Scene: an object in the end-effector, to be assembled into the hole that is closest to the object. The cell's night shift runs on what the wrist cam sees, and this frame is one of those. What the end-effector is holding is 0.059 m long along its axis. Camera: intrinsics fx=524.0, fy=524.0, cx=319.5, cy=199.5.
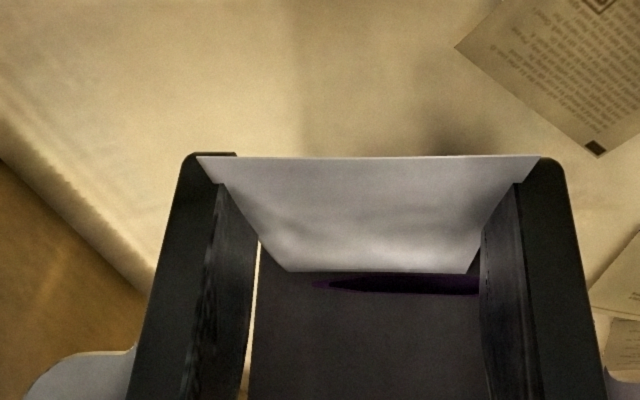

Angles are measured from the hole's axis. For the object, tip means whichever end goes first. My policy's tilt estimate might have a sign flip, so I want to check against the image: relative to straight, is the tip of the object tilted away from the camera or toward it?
The tip is tilted away from the camera.
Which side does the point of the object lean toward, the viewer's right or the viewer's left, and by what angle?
The viewer's right, 2°
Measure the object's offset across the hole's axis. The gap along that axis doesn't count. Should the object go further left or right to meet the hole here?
right
